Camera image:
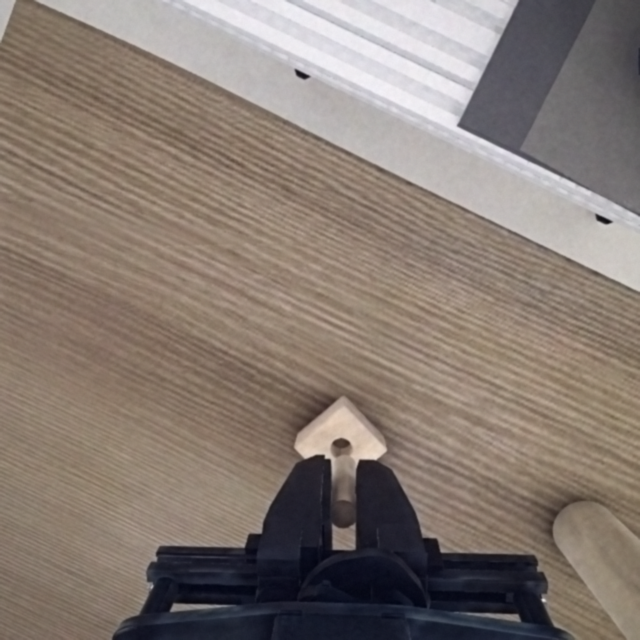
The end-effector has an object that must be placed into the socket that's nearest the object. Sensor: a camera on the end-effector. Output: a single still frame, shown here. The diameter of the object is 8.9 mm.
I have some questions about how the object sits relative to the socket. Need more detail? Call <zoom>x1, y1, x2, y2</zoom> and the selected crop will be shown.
<zoom>270, 390, 400, 520</zoom>
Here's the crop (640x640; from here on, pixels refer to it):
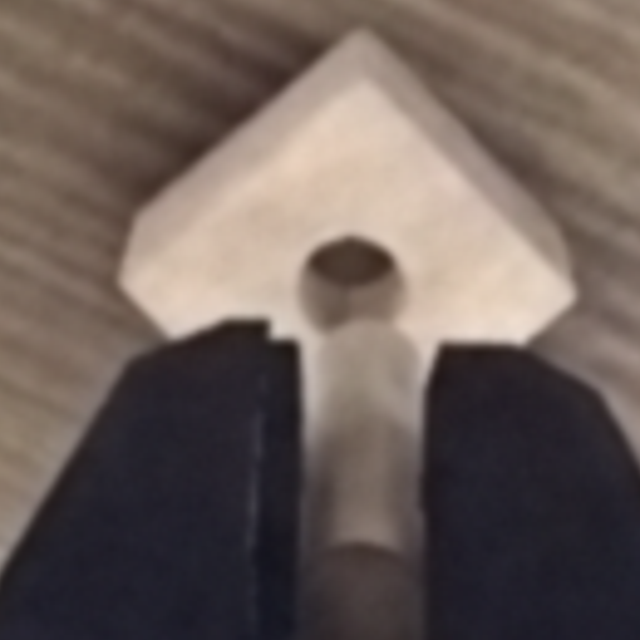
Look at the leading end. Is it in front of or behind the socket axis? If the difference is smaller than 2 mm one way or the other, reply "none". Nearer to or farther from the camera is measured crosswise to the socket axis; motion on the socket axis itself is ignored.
In front
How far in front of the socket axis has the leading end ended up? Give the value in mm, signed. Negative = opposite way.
+3.1
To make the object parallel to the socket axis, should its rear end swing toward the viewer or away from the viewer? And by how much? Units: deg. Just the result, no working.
Away, 5 degrees
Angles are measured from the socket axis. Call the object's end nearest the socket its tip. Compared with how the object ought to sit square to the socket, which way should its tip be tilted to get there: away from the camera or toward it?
Toward it
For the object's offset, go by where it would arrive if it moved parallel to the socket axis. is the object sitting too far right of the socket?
yes
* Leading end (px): (368, 371)
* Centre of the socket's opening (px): (350, 291)
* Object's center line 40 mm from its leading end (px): (361, 571)
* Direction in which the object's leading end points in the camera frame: [0.06, -0.03, 1.00]
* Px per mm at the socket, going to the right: 11.1
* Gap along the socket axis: 25.1 mm
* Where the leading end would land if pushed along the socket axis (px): (368, 259)
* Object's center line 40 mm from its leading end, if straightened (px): (369, 623)
